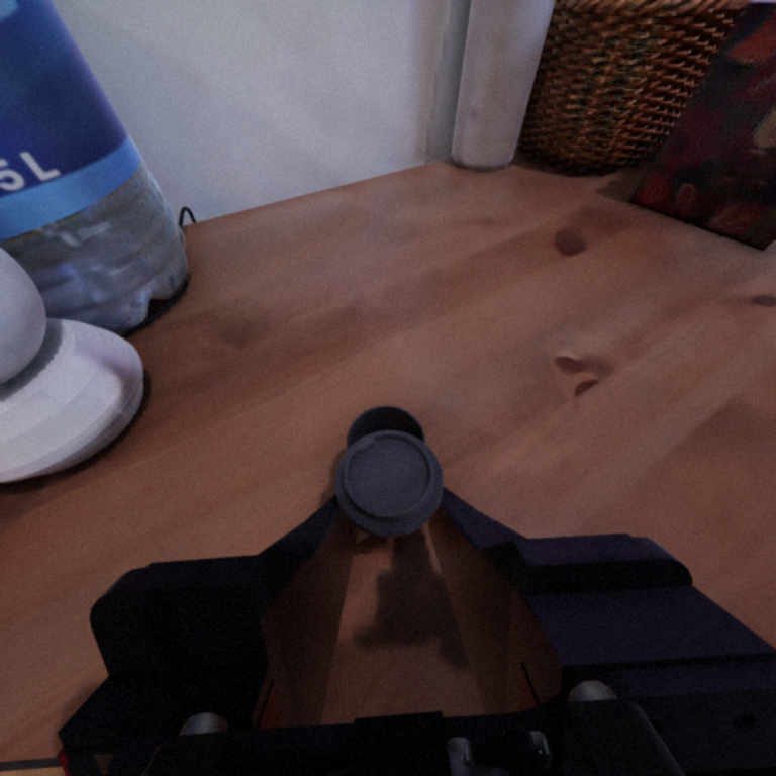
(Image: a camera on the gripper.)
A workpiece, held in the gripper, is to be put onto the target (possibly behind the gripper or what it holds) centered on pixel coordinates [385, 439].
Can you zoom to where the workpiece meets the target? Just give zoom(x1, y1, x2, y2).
zoom(270, 380, 550, 660)
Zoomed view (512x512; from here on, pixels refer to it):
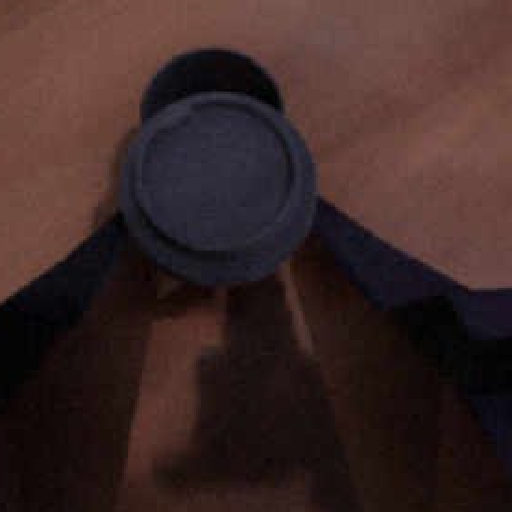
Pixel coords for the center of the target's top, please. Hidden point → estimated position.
[212, 109]
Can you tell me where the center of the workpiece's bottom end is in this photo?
[218, 183]
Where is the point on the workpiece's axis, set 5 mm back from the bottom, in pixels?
[217, 172]
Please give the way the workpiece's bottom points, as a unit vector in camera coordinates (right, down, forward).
[0.03, 0.63, 0.77]
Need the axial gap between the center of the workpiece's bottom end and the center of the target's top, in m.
0.0051
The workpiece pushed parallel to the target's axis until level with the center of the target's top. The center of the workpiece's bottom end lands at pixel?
[218, 191]
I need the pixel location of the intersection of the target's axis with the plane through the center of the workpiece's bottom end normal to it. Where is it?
[211, 98]
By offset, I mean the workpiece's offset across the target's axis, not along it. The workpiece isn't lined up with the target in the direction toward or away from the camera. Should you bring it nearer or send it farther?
Farther
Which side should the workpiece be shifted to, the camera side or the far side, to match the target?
The far side, 17.5 mm.
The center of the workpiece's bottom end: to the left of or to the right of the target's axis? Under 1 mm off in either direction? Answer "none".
none
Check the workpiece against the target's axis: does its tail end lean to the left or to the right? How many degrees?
1° left
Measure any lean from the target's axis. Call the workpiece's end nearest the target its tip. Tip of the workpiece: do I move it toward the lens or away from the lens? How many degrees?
Away from the lens, 5°
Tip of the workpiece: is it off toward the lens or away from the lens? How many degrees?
Toward the lens, 5°
